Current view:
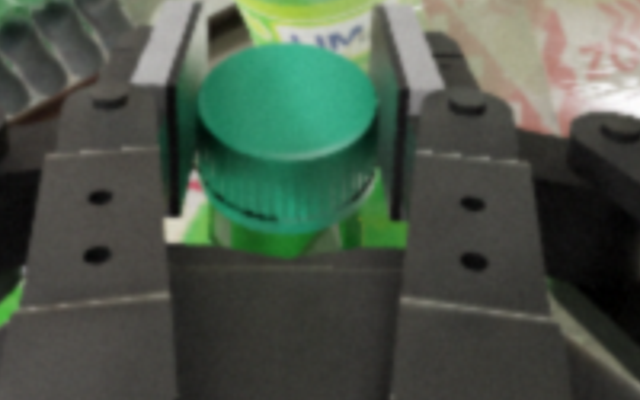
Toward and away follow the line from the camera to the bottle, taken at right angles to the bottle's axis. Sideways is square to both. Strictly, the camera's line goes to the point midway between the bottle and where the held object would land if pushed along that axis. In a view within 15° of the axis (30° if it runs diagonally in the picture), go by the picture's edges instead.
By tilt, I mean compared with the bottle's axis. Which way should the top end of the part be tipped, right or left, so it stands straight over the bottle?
It should be tipped left.
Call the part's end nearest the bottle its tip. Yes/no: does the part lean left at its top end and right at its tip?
no
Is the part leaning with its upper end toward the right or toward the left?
Its upper end is leaning toward the right.
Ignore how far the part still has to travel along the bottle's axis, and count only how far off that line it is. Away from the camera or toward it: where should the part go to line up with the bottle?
Away from it
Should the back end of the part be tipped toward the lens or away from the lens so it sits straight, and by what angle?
Toward the lens, 13.5°
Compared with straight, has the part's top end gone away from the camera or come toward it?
Away
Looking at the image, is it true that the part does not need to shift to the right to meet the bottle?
Yes
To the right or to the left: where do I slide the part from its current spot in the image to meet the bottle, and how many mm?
To the left, 7 mm
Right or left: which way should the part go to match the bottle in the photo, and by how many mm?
Left, 7 mm
